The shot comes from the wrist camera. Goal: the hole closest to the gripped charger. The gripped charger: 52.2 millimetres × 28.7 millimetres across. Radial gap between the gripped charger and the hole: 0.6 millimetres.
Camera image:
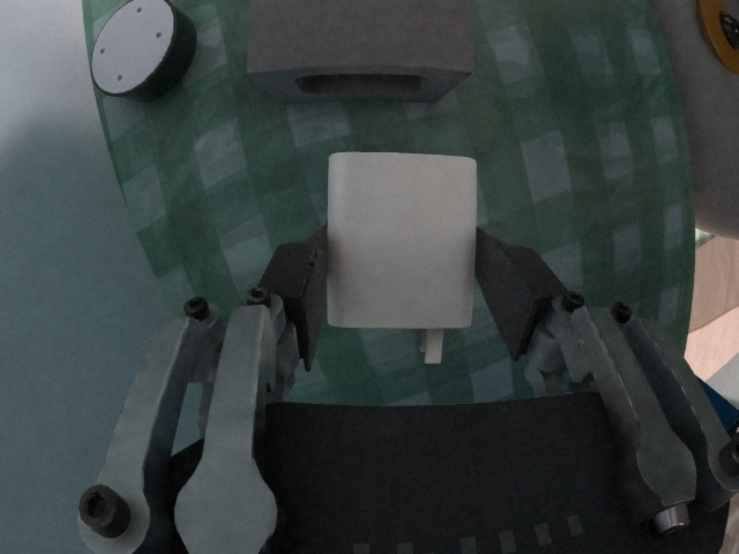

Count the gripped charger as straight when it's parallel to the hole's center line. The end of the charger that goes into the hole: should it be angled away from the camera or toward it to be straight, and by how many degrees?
Toward the camera, 10°

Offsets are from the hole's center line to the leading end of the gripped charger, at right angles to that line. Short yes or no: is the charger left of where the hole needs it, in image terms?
No

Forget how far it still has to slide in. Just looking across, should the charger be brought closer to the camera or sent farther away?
farther away

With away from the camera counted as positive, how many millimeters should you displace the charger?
16.0 mm

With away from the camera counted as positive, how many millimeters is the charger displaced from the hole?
-16.0 mm
